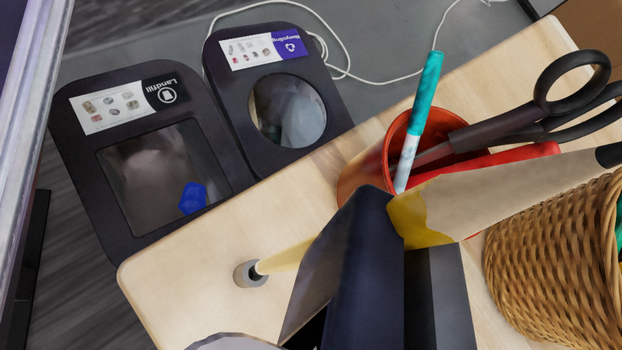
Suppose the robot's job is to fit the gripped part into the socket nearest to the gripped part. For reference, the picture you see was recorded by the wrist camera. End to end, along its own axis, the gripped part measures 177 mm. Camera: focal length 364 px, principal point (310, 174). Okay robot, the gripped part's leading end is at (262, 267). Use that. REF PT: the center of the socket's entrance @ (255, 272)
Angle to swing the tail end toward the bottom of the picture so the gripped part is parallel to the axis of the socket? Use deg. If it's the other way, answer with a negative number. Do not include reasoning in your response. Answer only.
-1.3

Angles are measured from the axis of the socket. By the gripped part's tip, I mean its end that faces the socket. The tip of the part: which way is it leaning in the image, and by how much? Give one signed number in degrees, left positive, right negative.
-6.2°

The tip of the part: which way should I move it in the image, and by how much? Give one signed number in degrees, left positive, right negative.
6.2°

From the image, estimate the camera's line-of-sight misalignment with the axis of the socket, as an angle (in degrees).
13.3

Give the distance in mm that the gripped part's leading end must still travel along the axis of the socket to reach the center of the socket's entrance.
Unclear from nearly end-on: about 15 to 39 mm. A side view would help.

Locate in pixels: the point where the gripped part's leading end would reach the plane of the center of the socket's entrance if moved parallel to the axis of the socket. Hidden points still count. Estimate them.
(248, 271)

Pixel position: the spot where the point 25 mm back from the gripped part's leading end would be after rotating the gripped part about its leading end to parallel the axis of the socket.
(275, 263)
